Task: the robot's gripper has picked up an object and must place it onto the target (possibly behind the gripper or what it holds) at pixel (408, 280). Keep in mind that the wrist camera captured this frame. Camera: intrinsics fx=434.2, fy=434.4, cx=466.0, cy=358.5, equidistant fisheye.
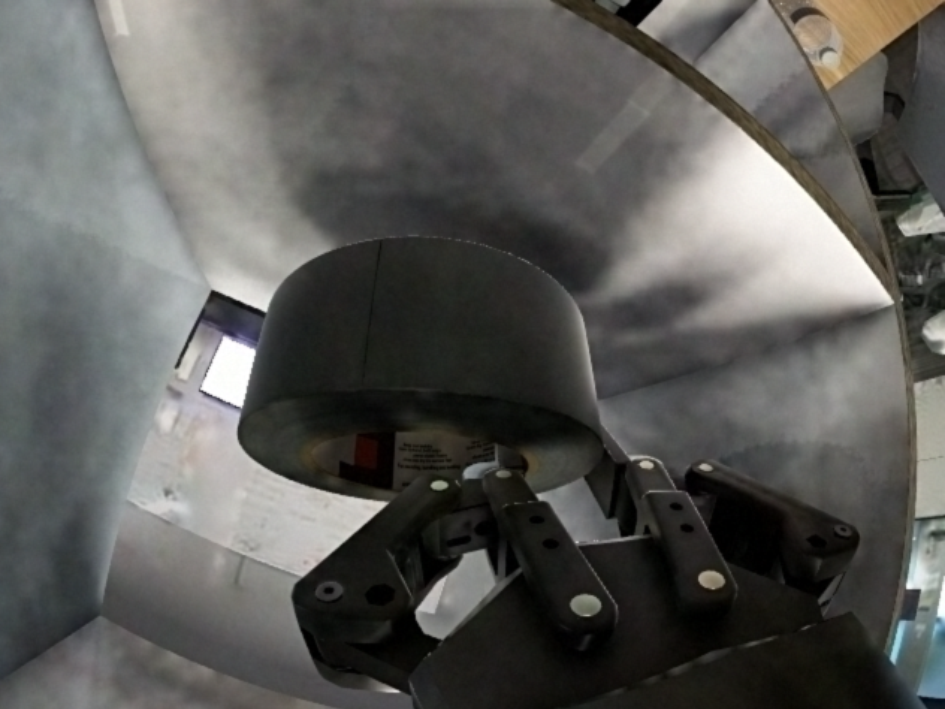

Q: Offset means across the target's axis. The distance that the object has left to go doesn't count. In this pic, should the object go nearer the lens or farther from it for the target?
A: Farther
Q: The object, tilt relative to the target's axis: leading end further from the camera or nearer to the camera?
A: further
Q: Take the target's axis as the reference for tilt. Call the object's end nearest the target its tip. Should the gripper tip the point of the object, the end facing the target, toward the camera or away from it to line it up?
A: Toward the camera
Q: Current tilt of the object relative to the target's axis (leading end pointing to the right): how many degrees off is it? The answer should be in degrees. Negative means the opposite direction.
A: -13
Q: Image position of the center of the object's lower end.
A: (424, 352)
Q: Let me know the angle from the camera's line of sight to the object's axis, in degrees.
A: 59 degrees
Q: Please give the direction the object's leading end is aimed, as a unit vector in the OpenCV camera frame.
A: [0.00, -0.86, 0.51]
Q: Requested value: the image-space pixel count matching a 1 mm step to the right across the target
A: 2.1
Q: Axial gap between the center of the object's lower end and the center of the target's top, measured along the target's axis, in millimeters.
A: 36.7 mm
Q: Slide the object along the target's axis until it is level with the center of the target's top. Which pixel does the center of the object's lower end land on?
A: (451, 276)
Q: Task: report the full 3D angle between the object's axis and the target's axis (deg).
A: 20 degrees
